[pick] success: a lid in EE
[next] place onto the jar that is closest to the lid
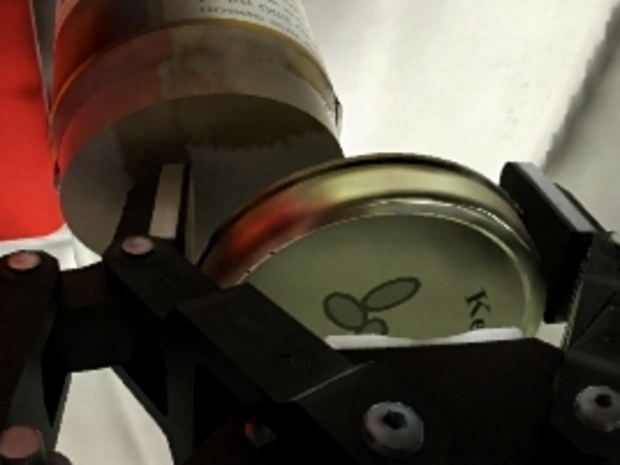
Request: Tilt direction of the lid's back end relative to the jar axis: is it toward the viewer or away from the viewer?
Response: Toward
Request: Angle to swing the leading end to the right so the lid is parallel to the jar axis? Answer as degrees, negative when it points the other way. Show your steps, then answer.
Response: Leading end at (365, 305)
10 mm back along its center line: (373, 340)
If it were straight, that would be at (376, 348)
The difference has a component of 3.0 px to the left
At about 4.97 px/mm, that's 3.0 / 4.97 = 0.6 mm
Its back end leans asin(0.6 / 10) = 3° that way, so its leading end points to the right
Answer: -3
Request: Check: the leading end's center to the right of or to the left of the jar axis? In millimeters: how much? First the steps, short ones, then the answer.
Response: Leading end at (365, 305), jar at (205, 198)
Gap along the axis ≈ 33.6 mm
Pushed straight on, it lands at (329, 181)
Its miss has a component of 125.8 px to the right
Scale that way ≈ 4.29 px/mm
Offset = 125.8 / 4.29 = 29.3 mm
Answer: 29.3 mm right
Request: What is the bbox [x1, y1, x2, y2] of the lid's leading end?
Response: [185, 152, 533, 415]
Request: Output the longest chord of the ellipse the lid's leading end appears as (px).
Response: 356
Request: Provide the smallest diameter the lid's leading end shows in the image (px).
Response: 254
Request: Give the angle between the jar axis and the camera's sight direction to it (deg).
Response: 53
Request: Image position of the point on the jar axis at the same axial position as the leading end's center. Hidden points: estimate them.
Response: (224, 327)
